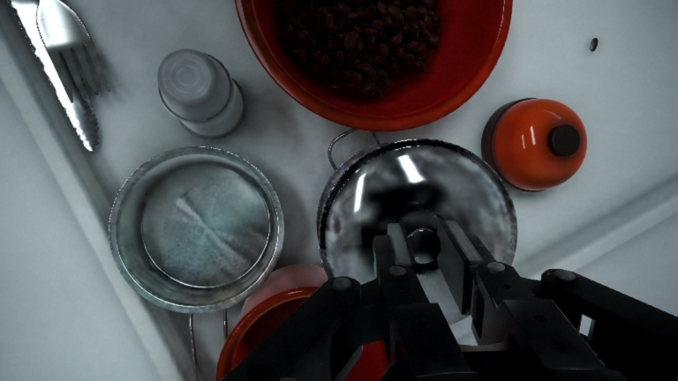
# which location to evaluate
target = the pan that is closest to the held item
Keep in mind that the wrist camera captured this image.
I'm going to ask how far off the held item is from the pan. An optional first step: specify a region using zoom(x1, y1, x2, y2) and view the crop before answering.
zoom(210, 51, 540, 381)
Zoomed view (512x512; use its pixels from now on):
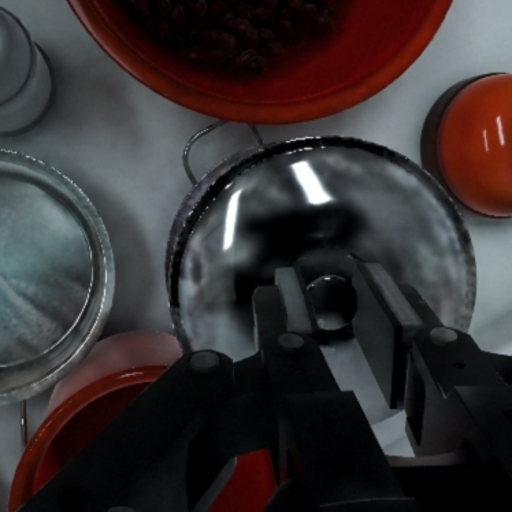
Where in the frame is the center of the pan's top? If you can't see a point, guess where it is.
(287, 265)
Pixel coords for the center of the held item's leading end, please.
(321, 290)
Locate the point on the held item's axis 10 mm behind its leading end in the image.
(328, 300)
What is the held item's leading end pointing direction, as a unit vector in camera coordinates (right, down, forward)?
[0.00, -0.15, 0.99]
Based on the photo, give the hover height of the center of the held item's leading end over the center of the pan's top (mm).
61.6
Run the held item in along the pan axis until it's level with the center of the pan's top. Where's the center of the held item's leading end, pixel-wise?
(264, 267)
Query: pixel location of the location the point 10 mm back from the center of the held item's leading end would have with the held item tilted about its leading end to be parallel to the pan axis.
(334, 295)
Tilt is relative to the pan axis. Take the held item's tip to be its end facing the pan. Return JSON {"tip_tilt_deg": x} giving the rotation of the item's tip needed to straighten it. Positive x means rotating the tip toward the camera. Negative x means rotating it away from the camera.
{"tip_tilt_deg": 6}
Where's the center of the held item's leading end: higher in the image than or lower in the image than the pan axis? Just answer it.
Lower
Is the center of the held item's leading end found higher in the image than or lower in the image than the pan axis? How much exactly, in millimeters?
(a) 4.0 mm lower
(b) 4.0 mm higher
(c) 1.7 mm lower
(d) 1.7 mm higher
a
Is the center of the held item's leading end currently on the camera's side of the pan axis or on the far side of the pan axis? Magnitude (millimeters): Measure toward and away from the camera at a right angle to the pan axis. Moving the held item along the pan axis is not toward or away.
8.7 mm to the camera's side
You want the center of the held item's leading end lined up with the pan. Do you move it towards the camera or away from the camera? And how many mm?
8.7 mm away
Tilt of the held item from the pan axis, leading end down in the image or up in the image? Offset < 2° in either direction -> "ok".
Up
